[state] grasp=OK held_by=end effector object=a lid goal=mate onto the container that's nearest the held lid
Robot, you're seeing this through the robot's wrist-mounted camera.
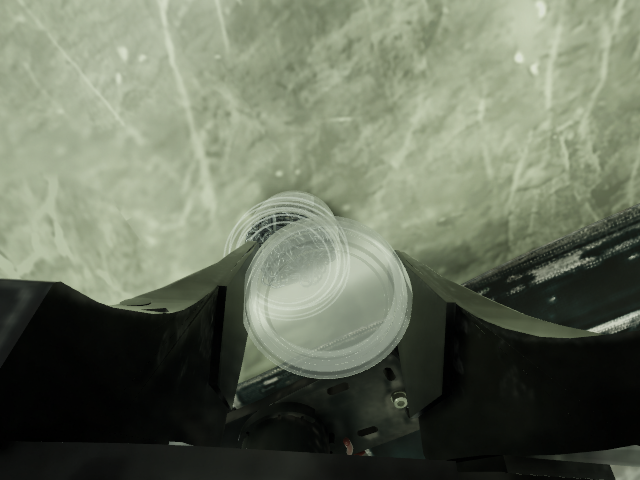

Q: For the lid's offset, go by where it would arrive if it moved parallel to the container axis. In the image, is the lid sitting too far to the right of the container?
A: Yes

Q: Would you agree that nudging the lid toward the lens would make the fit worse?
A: Yes
